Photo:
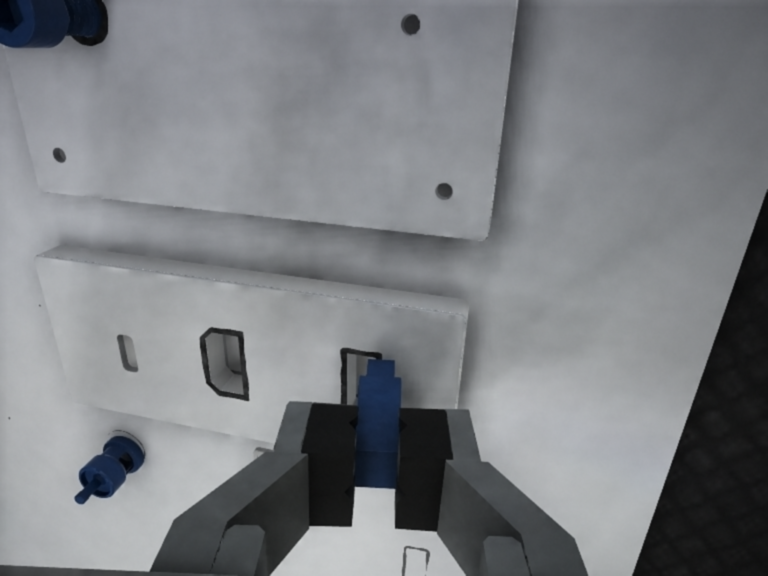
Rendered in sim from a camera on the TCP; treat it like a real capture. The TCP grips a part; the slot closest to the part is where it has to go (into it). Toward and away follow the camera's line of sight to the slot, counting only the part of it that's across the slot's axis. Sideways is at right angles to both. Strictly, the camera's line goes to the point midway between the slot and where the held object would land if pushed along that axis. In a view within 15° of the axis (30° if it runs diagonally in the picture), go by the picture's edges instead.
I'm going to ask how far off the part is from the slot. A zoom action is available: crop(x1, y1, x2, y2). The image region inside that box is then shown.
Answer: crop(210, 290, 440, 520)
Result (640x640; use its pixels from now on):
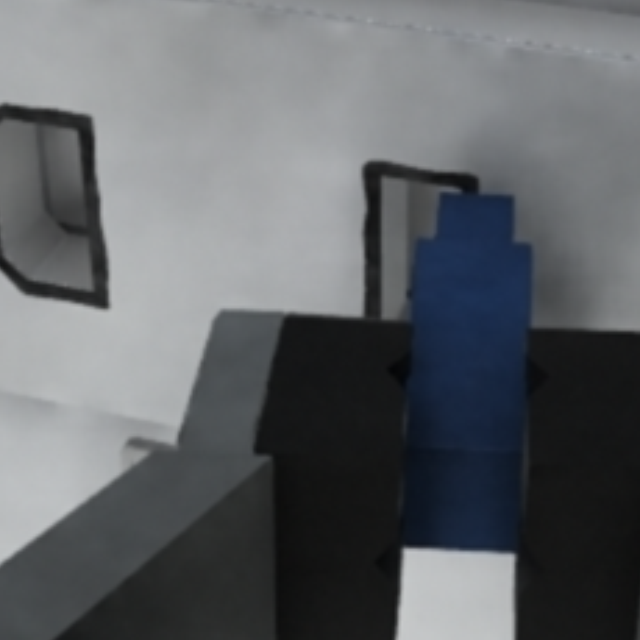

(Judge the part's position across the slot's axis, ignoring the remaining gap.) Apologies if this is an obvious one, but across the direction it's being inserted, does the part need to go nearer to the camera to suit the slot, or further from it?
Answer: further

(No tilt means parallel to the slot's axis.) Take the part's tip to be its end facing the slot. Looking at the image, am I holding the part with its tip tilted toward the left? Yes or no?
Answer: Yes

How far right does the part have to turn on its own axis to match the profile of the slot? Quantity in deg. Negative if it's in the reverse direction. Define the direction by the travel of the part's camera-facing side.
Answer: -0.4
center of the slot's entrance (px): (419, 274)
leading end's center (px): (472, 282)
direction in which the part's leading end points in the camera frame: [0.02, -0.43, 0.90]
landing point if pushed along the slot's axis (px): (478, 267)
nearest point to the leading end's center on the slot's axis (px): (413, 289)
